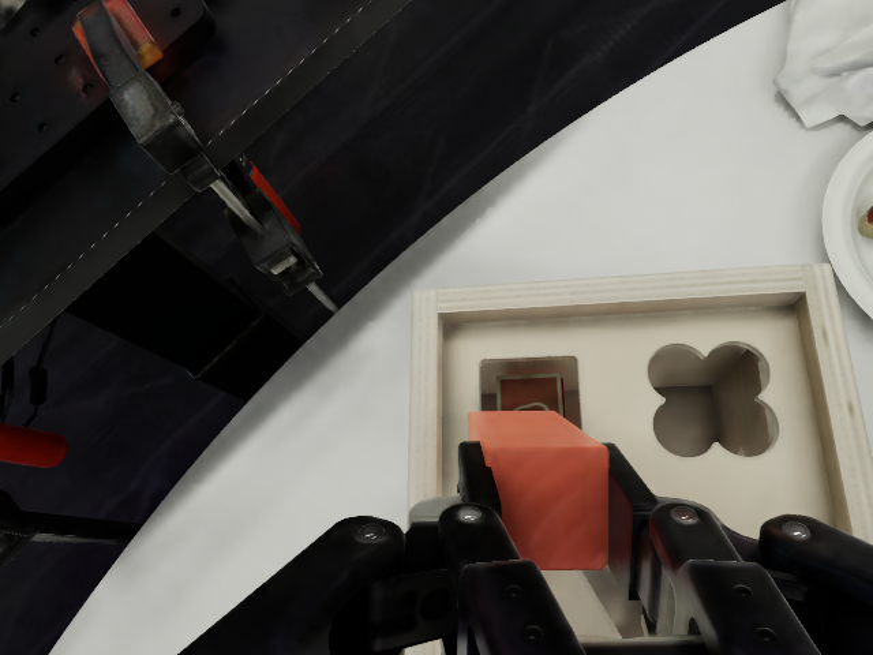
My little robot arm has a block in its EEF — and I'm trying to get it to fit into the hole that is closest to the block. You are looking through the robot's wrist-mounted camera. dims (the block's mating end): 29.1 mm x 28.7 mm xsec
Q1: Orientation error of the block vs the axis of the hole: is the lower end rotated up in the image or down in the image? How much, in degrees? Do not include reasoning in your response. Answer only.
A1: 19 degrees up
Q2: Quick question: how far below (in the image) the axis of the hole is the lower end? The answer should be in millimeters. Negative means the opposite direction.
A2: +17.8
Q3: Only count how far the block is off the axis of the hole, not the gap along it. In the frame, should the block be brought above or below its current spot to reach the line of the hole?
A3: Above
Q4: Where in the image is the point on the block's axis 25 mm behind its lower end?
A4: (524, 472)
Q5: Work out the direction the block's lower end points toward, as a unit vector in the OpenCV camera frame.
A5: [-0.02, -0.01, 1.00]
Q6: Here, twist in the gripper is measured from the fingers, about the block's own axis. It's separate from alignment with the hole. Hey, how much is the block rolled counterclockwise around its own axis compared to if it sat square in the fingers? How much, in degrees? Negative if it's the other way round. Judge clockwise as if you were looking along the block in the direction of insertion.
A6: +1
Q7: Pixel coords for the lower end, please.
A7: (512, 454)
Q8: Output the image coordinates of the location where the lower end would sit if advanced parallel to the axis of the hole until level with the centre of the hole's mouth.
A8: (514, 458)
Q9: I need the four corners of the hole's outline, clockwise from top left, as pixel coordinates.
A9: (478, 359), (577, 355), (584, 456), (480, 457)
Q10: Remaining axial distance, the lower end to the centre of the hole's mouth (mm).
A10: Can't tell exactly from nearly end-on: roughly 0 to 19 mm. A look from the side would settle it.
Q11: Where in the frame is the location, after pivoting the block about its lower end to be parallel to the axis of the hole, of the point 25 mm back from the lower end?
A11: (506, 443)
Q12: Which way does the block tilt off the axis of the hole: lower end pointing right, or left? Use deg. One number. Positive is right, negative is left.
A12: -10
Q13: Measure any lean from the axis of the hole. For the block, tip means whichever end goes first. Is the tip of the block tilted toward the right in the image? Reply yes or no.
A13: no
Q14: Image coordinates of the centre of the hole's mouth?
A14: (529, 406)
